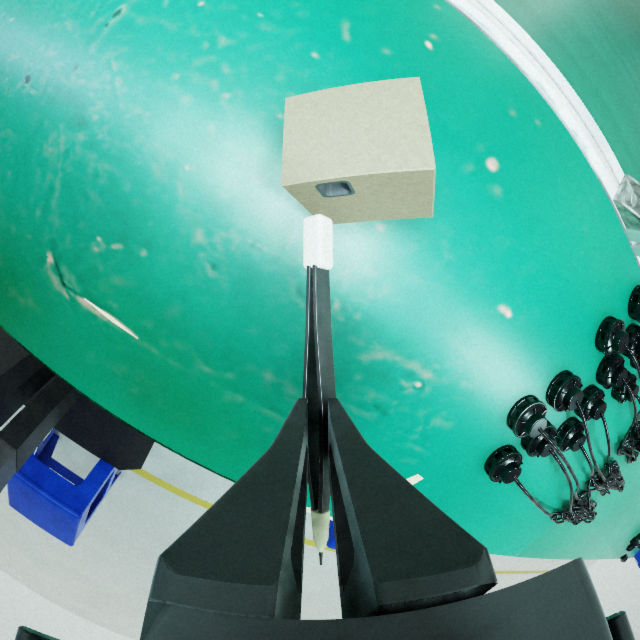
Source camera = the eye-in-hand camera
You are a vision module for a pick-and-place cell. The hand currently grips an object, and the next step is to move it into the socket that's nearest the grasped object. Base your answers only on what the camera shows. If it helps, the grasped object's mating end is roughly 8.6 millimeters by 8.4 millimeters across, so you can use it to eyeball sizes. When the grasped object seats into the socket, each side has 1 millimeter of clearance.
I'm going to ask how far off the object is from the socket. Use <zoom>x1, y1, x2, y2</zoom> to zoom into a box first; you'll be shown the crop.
<zoom>220, 140, 390, 310</zoom>
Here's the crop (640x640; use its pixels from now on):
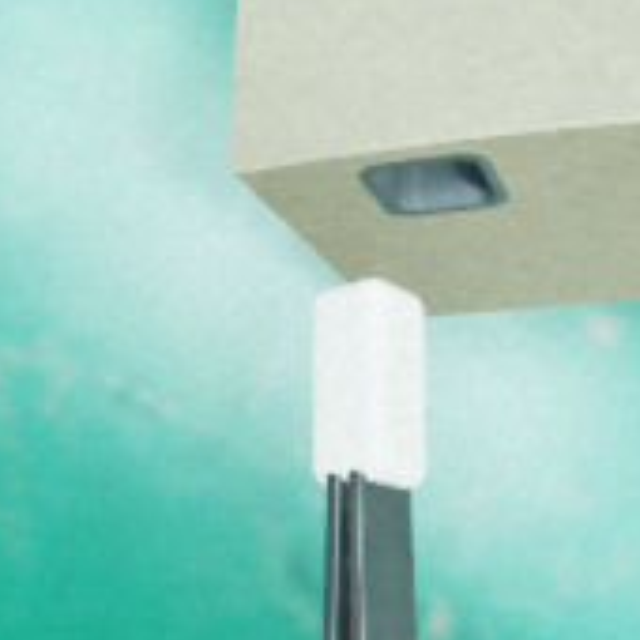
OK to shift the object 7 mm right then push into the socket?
Not yet. Turn the object 18.2 deg clockwise, as seen from its tail end. Then make that move, and slide it straight in.
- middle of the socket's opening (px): [435, 186]
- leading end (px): [368, 291]
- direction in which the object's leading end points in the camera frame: [-0.01, -1.00, 0.02]
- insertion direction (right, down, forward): [0.00, -1.00, 0.03]
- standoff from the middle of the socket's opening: 11 mm
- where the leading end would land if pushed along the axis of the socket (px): [367, 185]
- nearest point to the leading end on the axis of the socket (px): [437, 292]
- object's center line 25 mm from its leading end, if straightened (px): [369, 552]
